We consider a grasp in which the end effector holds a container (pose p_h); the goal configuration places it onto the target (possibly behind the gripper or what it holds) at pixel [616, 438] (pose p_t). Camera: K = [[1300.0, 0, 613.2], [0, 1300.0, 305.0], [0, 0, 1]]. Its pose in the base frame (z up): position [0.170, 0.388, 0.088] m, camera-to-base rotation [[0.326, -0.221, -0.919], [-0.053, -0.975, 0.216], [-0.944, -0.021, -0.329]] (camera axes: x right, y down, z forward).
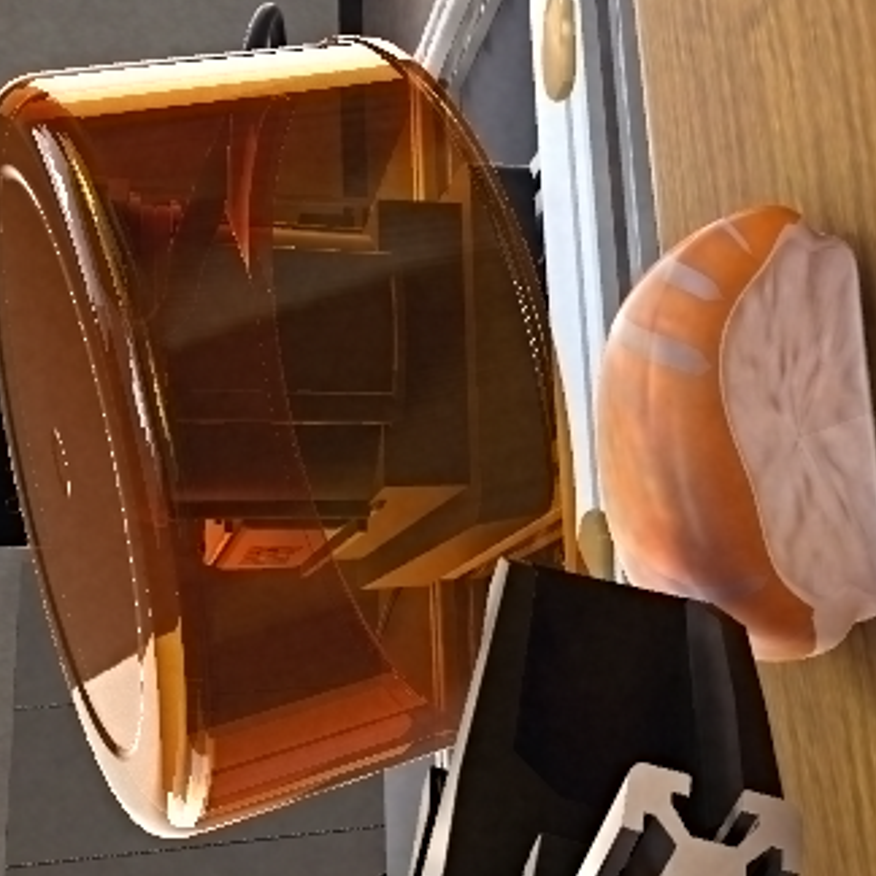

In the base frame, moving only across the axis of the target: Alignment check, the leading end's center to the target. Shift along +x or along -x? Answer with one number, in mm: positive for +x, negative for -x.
-1.0

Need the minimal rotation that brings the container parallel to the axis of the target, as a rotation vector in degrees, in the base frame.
[-13, -11, 0]

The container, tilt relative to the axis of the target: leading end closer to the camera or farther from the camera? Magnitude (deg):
13 degrees farther

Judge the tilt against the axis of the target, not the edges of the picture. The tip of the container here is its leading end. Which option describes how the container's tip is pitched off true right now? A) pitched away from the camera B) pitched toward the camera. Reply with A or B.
A

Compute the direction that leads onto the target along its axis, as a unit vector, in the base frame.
[0.00, 0.00, -1.00]

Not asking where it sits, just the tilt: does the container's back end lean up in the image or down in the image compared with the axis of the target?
down

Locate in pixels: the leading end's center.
[392, 390]

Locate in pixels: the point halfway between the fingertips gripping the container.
[584, 711]

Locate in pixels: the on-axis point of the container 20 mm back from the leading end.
[229, 425]

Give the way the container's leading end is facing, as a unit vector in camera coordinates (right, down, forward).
[0.83, -0.17, 0.53]

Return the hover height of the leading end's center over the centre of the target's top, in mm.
29.0

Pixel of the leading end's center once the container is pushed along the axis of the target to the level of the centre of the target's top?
[616, 390]

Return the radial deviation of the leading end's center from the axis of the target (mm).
6.1
